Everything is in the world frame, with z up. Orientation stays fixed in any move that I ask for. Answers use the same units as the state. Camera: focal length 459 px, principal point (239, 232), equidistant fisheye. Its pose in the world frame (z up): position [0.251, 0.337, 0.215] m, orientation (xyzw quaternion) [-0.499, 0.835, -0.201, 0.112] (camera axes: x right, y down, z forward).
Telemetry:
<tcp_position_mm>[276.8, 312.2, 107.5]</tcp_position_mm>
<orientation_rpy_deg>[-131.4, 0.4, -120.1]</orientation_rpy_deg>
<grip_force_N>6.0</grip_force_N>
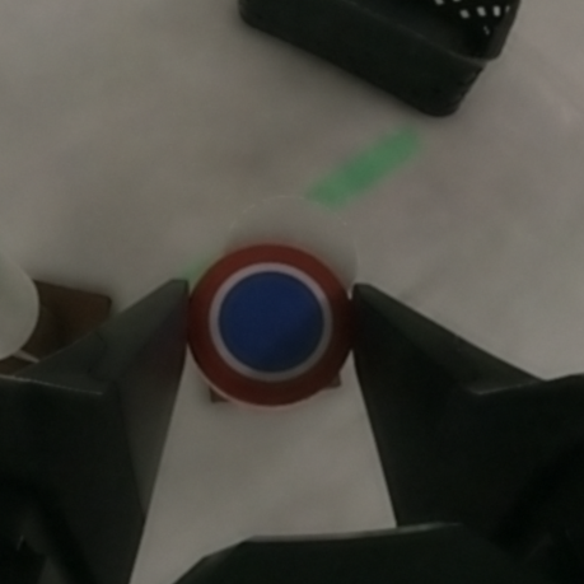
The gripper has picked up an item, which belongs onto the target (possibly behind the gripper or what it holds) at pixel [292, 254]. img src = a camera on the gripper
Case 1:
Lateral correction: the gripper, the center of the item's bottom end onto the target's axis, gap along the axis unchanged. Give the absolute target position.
[293.6, 294.3, 107.5]
